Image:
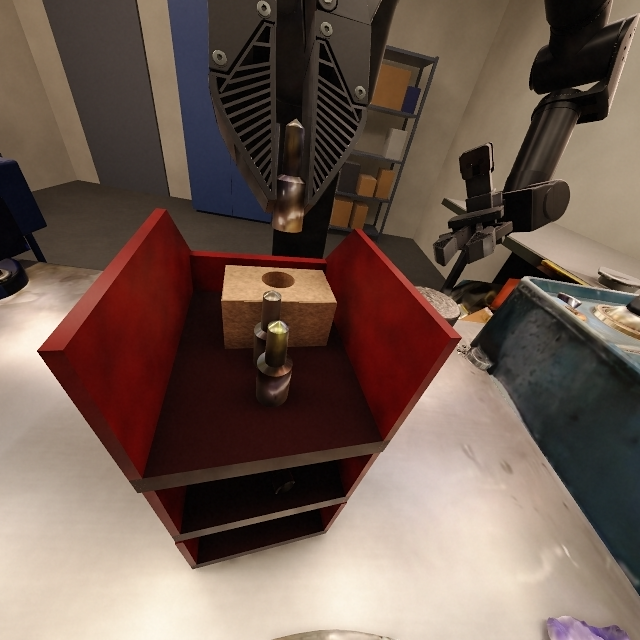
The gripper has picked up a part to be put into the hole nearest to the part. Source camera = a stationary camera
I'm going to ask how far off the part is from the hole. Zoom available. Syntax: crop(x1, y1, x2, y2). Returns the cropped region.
crop(160, 100, 440, 380)
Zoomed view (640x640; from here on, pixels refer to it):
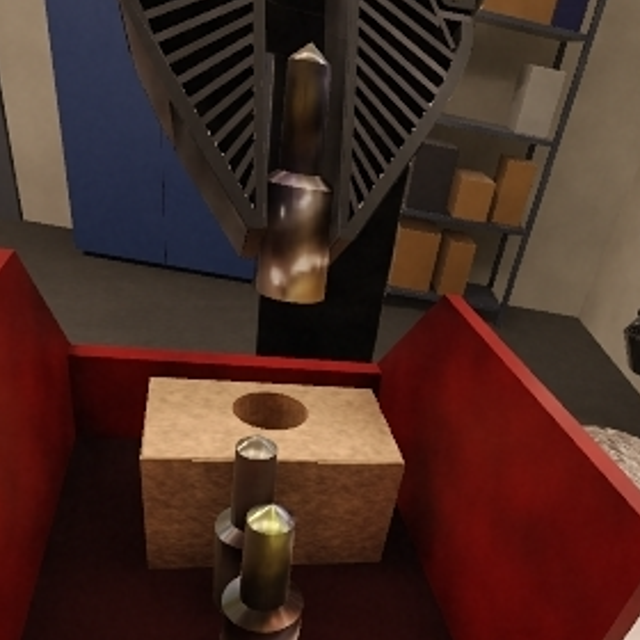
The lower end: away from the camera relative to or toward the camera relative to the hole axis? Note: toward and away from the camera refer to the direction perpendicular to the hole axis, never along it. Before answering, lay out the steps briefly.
Lower end at [290, 293], hole at [270, 410]
Gap along the axis ≈ 27.4 mm
Pushed straight in, it lands at [280, 401]
Its miss has a component of 9.6 px away from the camera
Scale that way ≈ 2.01 px/mm
Offset = 9.6 / 2.01 = 4.8 mm
Final answer: away
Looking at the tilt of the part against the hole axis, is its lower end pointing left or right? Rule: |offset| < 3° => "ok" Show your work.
Lower end at [290, 293]
30 mm back along its center line: [303, 136]
If it were straight, that would be at [305, 137]
The difference has a component of 2.1 px left
At about 5.26 px/mm, that's 2.1 / 5.26 = 0.4 mm
Its top leans asin(0.4 / 30) = 1° that way, so its lower end points right
Final answer: ok
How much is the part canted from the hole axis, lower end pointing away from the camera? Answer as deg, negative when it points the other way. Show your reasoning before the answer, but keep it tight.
If it were straight, the part would be seen about 71° from end-on
It's seen about 76° from end-on
Its top leans 76 - 71 = 5° away from the camera, so its lower end points toward the camera
Final answer: -5
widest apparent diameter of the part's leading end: 68 px
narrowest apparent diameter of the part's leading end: 17 px
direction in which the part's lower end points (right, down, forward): [-0.15, 0.83, 0.53]
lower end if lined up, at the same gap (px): [280, 299]
